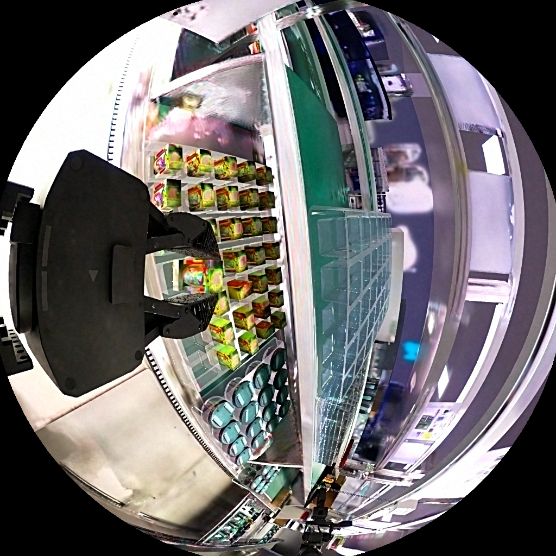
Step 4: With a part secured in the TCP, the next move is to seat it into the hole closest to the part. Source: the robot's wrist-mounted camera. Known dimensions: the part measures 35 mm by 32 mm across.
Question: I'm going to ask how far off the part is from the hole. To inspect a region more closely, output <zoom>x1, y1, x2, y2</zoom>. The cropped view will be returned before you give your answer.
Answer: <zoom>140, 210, 240, 310</zoom>
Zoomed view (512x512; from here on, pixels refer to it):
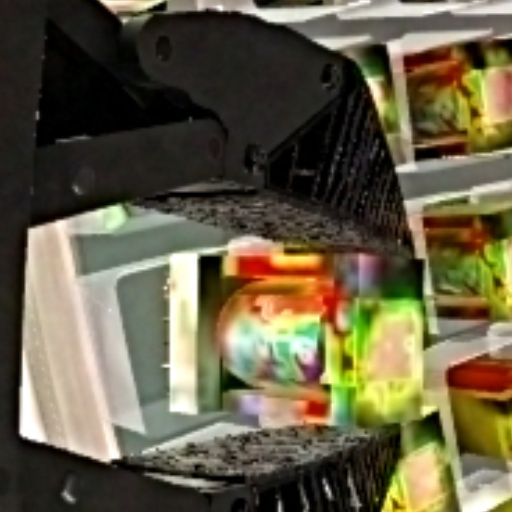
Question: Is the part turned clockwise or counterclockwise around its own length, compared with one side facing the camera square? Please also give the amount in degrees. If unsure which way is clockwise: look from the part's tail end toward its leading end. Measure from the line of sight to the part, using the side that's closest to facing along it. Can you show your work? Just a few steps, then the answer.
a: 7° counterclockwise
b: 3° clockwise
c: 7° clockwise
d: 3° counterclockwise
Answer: Across its leading end, its midline runs from (216, 389) to (218, 271)
Square to the camera, that would run from (214, 389) to (220, 272)
So it's rolled about 3° counterclockwise
Answer: d
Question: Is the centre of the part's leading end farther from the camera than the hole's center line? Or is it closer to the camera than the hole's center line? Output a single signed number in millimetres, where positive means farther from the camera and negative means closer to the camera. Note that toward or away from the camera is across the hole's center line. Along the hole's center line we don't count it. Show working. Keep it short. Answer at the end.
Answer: Leading end at (216, 330), hole at (201, 339)
Gap along the axis ≈ 18.3 mm
Pushed straight in, it lands at (179, 327)
Its miss has a component of 22.6 px closer to the camera
Scale that way ≈ 3.56 px/mm
Offset = 22.6 / 3.56 = 6.3 mm
Answer: -6.3
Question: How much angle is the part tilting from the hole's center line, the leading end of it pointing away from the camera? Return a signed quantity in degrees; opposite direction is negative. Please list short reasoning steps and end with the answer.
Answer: If it were straight, the part would be seen about 30° from end-on
It's seen about 40° from end-on
Its tail end leans 40 - 30 = 10° farther from the camera, so its leading end points closer to the camera
Answer: -10
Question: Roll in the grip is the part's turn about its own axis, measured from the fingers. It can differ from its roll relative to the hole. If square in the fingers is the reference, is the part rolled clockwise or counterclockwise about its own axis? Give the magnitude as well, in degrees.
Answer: 2° counterclockwise
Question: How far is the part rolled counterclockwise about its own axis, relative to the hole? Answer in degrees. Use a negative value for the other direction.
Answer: -14
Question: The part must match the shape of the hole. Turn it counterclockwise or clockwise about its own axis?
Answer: Counterclockwise
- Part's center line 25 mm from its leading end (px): (293, 334)
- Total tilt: 10°
